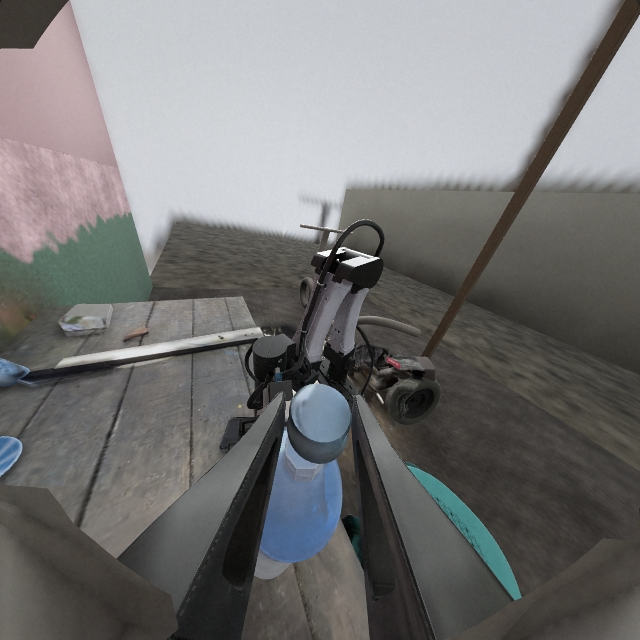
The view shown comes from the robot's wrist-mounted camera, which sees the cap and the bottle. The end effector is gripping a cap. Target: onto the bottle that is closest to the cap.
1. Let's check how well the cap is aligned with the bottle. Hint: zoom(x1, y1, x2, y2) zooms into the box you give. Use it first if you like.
zoom(240, 350, 410, 520)
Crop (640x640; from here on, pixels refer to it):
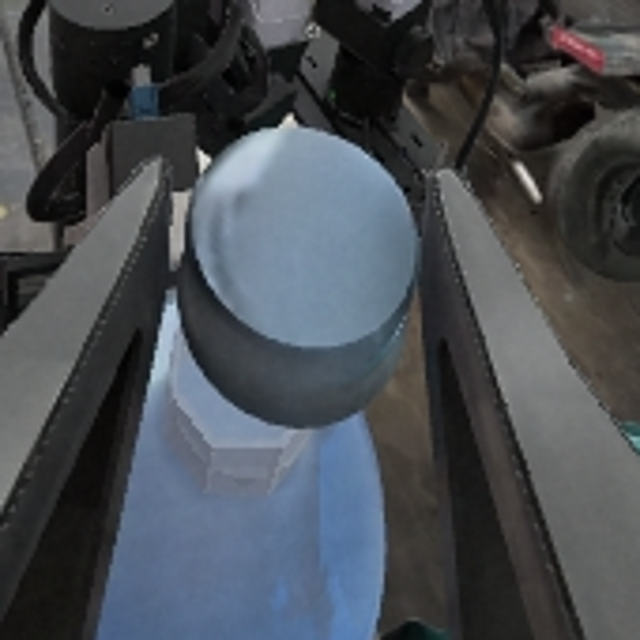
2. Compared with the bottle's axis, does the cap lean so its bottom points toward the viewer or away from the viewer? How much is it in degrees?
7.3° away
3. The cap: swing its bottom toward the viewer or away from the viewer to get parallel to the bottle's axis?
toward
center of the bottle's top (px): (250, 357)
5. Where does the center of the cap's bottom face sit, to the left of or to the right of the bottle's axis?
right
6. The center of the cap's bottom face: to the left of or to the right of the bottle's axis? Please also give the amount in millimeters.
3.7 mm right
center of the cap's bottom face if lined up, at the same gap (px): (276, 256)
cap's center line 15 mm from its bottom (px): (308, 242)
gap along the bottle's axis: 29.7 mm
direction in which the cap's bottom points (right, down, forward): [-0.15, 0.79, 0.60]
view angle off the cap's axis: 24.0°
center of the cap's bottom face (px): (292, 291)
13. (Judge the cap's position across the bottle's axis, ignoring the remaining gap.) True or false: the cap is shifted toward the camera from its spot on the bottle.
True
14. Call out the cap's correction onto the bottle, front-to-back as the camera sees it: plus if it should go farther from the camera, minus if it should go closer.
+4.5 mm
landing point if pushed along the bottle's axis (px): (263, 392)
